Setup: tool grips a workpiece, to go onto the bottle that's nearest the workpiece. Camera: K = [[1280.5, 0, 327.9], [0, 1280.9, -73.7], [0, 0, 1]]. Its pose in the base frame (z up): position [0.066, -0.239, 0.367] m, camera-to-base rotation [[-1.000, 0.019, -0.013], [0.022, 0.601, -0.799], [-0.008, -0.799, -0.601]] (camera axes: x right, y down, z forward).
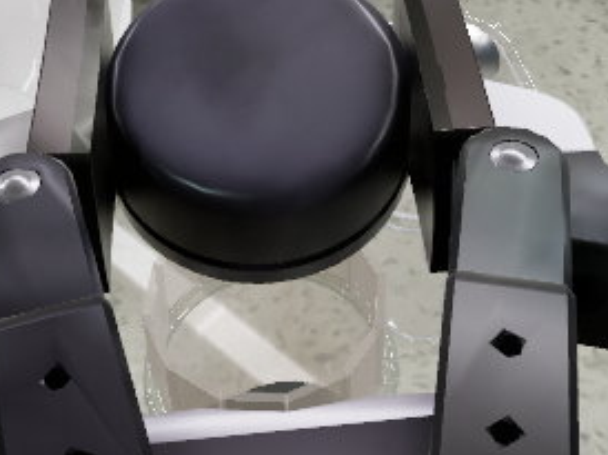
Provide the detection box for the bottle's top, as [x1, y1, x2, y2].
[143, 200, 387, 403]

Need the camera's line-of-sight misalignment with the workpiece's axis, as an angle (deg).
32.8°

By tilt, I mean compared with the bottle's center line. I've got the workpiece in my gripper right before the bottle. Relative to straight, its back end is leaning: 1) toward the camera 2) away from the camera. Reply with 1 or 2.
1

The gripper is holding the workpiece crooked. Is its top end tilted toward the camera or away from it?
toward

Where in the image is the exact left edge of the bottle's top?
[143, 303]

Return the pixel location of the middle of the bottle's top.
[265, 294]

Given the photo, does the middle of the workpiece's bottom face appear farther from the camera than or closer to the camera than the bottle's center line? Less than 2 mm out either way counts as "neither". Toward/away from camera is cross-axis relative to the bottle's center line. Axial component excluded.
Farther

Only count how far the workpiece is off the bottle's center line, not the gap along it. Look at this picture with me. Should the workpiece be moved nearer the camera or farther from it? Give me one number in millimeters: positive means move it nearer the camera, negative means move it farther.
+6.2 mm

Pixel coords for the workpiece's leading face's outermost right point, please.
[410, 138]

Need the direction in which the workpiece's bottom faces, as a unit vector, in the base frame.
[0.03, -0.18, -0.98]

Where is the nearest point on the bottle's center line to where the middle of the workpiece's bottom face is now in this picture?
[259, 181]

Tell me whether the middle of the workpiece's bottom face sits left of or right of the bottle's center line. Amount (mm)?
Right, 0.5 mm

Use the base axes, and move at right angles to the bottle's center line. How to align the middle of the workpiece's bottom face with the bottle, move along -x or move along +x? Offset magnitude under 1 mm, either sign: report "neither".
neither

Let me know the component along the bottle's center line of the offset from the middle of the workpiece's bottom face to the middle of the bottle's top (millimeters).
24.0 mm

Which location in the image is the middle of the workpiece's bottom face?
[260, 147]

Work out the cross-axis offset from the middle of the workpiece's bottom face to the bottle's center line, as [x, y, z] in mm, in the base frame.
[0.1, 6.2, 0.0]

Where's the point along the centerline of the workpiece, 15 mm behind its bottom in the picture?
[259, 83]

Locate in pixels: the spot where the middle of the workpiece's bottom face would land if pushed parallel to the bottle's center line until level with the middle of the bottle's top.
[267, 259]

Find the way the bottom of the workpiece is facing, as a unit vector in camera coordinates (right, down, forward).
[-0.02, 0.68, 0.74]
